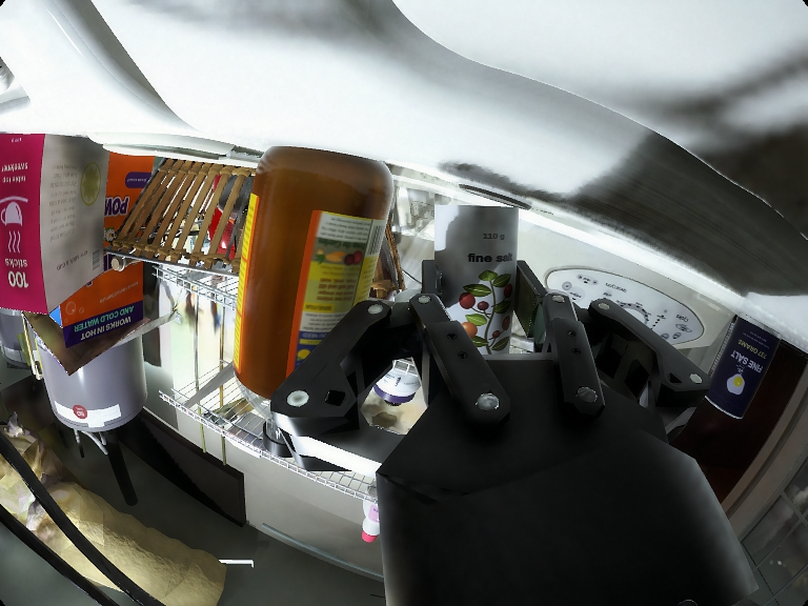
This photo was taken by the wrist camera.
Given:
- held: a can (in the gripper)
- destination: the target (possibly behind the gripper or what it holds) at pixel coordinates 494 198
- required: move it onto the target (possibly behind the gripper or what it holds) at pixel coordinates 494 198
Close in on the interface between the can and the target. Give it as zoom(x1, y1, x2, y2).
zoom(330, 110, 590, 370)
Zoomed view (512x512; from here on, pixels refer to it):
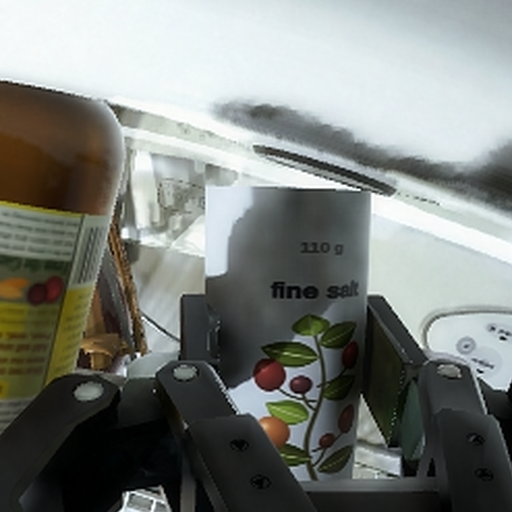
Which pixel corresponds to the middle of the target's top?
(323, 173)
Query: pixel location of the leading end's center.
(288, 187)
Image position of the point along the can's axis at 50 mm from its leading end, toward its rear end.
(282, 385)
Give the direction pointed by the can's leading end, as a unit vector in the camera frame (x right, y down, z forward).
[-0.01, -0.96, -0.28]
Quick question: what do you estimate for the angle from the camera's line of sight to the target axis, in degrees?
87°
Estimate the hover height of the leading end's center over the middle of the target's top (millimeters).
7 mm
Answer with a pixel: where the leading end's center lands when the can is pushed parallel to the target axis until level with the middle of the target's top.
(296, 160)
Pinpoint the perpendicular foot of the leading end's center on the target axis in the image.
(316, 197)
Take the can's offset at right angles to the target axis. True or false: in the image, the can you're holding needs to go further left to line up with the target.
False
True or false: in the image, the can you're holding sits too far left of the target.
True
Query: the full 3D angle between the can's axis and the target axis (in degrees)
16°
